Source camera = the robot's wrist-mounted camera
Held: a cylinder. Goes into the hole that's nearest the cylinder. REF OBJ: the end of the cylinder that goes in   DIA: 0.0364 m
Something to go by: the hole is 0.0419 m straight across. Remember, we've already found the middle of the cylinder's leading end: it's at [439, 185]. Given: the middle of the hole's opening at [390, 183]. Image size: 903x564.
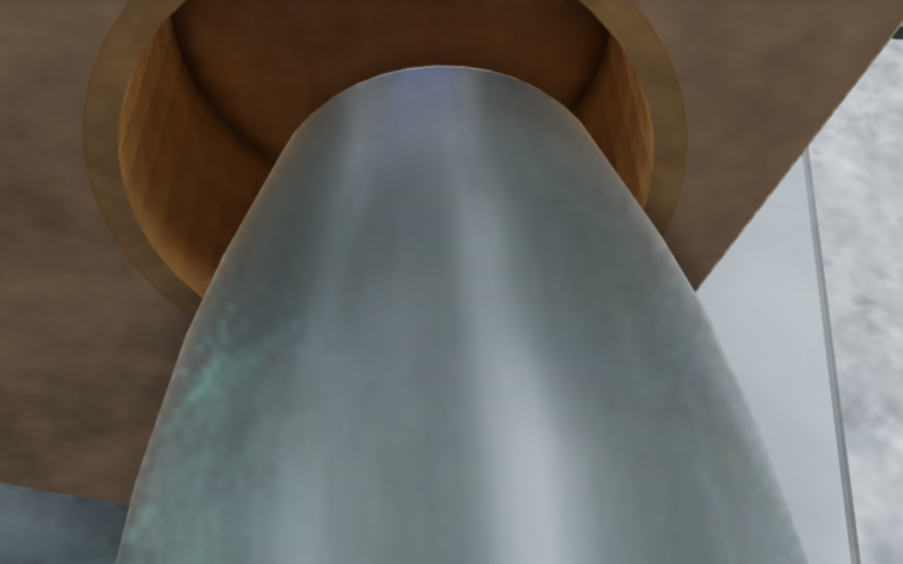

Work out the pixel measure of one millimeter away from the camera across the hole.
9.9
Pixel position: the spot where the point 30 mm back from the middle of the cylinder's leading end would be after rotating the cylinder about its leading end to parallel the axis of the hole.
[448, 508]
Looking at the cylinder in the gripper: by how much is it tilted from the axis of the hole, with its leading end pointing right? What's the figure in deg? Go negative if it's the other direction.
-1
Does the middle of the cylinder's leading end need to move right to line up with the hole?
no
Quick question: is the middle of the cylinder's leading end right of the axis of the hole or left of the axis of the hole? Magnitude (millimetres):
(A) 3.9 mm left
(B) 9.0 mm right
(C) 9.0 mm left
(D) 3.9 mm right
D
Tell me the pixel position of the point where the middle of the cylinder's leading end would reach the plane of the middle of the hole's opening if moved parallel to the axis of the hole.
[438, 176]
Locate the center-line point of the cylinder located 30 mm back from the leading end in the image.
[456, 528]
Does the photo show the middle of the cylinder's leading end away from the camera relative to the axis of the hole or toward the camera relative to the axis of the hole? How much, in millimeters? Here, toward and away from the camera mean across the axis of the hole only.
toward, 0.7 mm
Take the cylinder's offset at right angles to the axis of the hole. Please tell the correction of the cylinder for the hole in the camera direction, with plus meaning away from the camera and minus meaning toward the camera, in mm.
+0.7 mm
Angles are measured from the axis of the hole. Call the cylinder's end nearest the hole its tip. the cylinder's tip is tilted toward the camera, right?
yes
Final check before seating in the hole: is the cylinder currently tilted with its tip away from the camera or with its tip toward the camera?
It is tilted with its tip 4° toward the camera.
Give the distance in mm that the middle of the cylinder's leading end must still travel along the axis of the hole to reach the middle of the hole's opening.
1.1 mm
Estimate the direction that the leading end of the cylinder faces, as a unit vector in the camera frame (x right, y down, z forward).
[-0.05, -0.77, 0.64]
